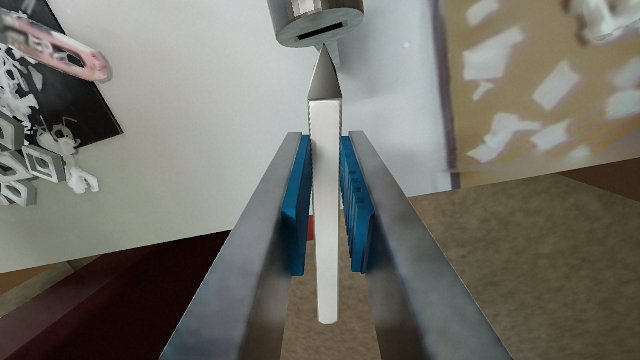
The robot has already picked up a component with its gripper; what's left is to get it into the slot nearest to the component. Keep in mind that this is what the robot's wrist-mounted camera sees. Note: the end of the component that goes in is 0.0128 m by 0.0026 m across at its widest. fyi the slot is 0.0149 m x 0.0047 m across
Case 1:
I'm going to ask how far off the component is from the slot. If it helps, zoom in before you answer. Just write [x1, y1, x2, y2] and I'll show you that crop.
[220, 0, 410, 190]
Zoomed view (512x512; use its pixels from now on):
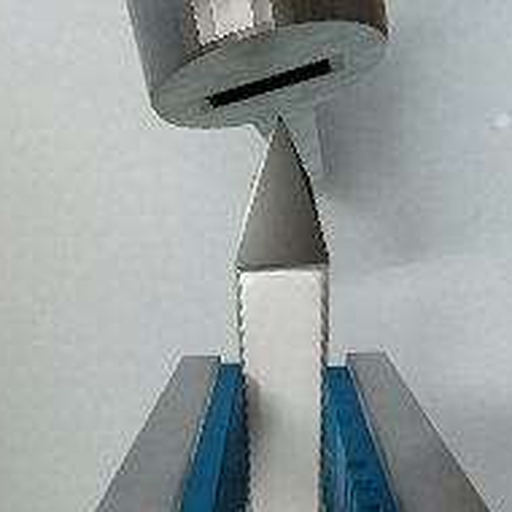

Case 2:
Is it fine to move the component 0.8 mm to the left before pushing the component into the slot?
No. Tilt the component's tail end 11° to the right and 3° toward the viewer, pivoting on its leading end. Turn it 8° anticlockwise, as seen from its tail end. Then make that move, and push it straight in.
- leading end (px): (280, 113)
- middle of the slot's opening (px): (268, 84)
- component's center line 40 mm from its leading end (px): (285, 428)
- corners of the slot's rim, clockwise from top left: (204, 97), (329, 58), (330, 72), (214, 108)
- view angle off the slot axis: 73°
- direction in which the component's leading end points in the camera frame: [-0.03, -0.92, -0.40]
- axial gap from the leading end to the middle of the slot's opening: 3.2 mm
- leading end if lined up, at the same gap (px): (274, 115)
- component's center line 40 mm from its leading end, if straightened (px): (335, 427)
